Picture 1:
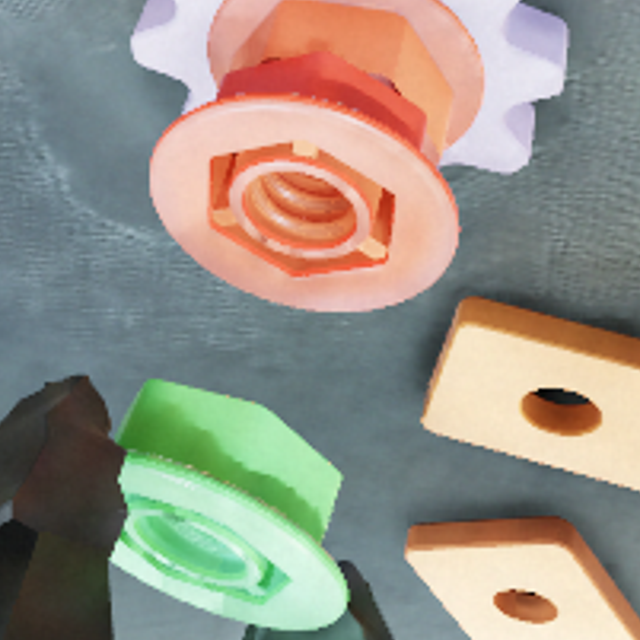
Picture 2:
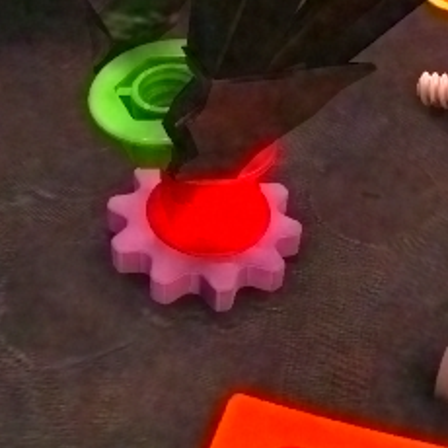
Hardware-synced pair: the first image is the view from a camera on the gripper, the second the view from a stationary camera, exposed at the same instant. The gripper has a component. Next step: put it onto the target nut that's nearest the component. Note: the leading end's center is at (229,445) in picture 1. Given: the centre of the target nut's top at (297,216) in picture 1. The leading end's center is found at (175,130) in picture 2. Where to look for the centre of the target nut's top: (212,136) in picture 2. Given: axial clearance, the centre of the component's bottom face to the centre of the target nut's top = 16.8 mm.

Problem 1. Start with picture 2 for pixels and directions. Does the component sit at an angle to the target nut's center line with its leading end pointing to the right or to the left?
Right
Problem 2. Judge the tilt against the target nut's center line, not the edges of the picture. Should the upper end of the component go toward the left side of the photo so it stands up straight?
No
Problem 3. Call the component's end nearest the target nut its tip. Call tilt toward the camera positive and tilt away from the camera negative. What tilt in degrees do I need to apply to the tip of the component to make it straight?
+4°
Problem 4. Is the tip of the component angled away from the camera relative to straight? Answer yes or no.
yes
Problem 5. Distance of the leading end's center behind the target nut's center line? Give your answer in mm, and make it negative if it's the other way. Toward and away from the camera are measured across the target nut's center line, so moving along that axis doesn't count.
-19.9
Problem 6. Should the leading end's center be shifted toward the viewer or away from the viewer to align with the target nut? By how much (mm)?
Away, 19.9 mm
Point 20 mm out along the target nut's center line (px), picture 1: (257,366)
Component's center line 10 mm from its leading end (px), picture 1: (197,527)
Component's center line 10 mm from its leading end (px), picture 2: (169,95)
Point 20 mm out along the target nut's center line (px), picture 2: (217,71)
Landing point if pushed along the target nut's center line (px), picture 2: (173,187)
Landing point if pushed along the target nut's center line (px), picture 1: (262,324)
